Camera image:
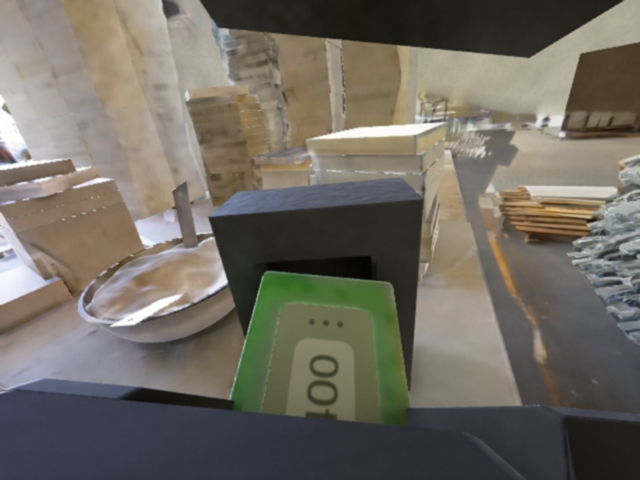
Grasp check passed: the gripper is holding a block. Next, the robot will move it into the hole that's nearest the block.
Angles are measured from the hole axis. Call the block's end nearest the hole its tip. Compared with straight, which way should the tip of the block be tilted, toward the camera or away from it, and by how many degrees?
Away from the camera, 20.0°
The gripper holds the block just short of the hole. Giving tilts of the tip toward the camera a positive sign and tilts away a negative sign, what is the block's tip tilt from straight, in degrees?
+20.0°
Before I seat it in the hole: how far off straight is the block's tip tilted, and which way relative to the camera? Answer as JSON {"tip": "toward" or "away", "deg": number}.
{"tip": "toward", "deg": 20.0}
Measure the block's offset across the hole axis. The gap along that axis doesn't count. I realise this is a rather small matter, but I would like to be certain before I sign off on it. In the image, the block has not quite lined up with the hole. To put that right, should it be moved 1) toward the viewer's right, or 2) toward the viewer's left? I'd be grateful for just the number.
2
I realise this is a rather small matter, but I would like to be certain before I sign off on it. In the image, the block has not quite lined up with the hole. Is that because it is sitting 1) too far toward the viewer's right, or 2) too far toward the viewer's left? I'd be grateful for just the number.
1
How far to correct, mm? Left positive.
5 mm
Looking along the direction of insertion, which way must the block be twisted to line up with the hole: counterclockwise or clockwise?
counterclockwise
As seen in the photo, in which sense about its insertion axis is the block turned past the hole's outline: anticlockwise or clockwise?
clockwise
